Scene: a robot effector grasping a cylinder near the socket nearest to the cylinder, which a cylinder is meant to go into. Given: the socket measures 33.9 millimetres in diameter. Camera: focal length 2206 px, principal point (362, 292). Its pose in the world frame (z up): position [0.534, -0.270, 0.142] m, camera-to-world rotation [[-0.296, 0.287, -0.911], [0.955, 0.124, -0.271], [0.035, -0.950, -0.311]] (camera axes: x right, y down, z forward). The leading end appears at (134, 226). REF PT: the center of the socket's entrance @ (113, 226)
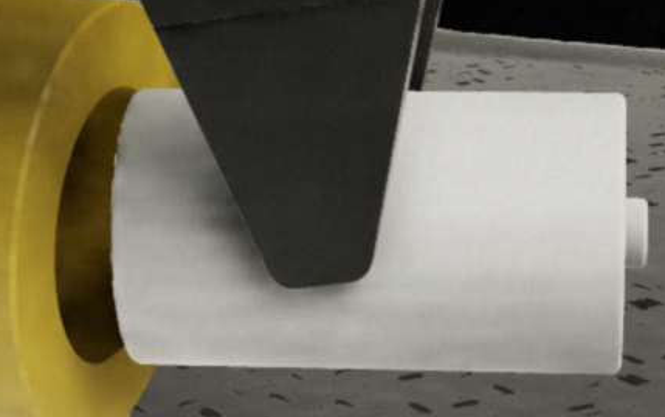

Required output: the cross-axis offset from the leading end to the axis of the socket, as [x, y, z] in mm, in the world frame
[-2.7, 0.0, -1.1]
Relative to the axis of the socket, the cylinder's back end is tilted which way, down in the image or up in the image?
Up
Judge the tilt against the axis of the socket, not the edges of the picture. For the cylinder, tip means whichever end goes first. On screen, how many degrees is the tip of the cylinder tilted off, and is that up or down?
6°, down
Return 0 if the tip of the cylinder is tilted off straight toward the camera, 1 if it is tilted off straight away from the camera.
0
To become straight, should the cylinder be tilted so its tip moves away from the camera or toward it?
It should be tilted so its tip moves away from the camera.
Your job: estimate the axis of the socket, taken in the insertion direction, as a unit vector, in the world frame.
[0.00, -1.00, 0.00]
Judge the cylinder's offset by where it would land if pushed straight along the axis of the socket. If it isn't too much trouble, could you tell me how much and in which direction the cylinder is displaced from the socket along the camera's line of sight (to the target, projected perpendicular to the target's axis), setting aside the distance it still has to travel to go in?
2.9 mm toward the camera
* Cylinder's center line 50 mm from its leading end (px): (550, 233)
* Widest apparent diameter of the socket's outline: 279 px
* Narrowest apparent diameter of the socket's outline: 106 px
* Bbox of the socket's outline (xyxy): [54, 86, 165, 364]
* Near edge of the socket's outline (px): (56, 219)
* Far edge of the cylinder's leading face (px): (160, 232)
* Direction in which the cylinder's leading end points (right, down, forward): [-1.00, -0.02, 0.10]
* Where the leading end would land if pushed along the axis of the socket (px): (104, 222)
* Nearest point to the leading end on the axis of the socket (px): (143, 229)
